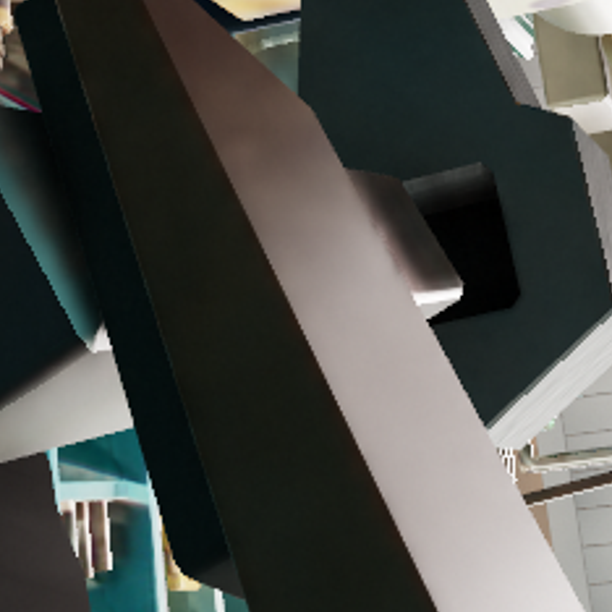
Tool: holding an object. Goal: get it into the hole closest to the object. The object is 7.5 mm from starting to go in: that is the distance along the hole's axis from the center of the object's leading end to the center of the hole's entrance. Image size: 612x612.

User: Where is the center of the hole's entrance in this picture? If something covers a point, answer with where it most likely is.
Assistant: (427, 250)

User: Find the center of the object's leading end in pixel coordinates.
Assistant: (368, 272)

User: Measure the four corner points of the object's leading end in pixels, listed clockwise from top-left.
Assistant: (268, 252), (396, 169), (471, 292), (339, 374)

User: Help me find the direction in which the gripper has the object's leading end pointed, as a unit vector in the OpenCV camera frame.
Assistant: [0.31, 0.10, 0.95]

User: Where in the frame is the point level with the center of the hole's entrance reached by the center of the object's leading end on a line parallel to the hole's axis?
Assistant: (388, 279)

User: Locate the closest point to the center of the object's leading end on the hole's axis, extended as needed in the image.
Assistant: (409, 241)

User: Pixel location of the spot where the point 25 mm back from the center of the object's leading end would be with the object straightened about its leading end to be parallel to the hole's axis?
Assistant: (289, 242)

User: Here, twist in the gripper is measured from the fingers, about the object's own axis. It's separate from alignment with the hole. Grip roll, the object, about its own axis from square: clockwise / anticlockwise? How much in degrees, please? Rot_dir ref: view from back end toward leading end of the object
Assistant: anticlockwise, 2.1 degrees

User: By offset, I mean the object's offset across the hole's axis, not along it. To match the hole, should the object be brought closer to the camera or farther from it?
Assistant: Closer

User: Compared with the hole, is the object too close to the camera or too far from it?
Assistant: Too far

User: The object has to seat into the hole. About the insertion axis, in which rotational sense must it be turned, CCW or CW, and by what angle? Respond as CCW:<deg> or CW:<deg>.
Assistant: CW:18.3

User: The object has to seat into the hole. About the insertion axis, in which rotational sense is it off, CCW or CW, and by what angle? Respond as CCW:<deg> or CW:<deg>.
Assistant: CCW:18.3

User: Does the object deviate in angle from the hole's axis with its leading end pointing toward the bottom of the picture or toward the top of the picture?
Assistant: up

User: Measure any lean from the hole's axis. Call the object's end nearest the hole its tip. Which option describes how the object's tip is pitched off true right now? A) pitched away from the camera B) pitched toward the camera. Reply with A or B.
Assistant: A

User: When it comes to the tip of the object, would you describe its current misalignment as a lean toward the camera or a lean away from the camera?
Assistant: Away
